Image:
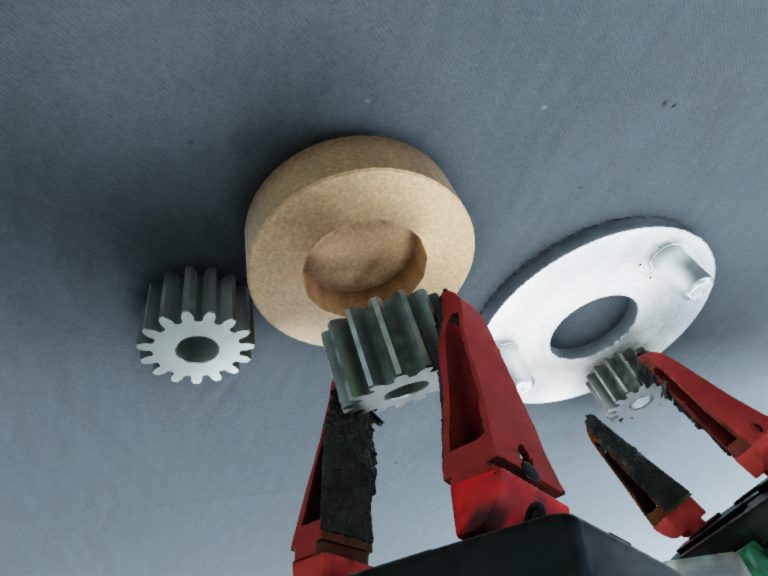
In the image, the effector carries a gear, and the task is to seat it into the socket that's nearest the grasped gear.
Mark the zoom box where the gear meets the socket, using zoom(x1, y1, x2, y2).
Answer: zoom(200, 160, 500, 460)
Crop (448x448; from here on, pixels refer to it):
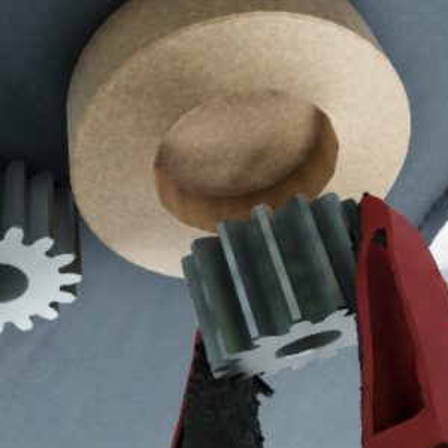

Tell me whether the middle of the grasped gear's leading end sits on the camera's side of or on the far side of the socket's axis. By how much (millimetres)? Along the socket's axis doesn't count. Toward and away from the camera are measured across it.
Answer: far side, 0.2 mm

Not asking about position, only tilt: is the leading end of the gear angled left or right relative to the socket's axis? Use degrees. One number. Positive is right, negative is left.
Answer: -2

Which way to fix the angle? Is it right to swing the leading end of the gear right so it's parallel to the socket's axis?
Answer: yes

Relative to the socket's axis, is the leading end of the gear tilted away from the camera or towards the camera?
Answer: towards

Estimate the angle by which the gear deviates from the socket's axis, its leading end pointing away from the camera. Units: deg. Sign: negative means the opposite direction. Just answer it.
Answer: -21
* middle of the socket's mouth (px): [247, 167]
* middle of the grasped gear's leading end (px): [271, 239]
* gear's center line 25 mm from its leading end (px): [307, 343]
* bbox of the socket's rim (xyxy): [152, 89, 338, 234]
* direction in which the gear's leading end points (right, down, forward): [-0.31, -0.86, 0.41]
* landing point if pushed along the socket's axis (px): [248, 167]
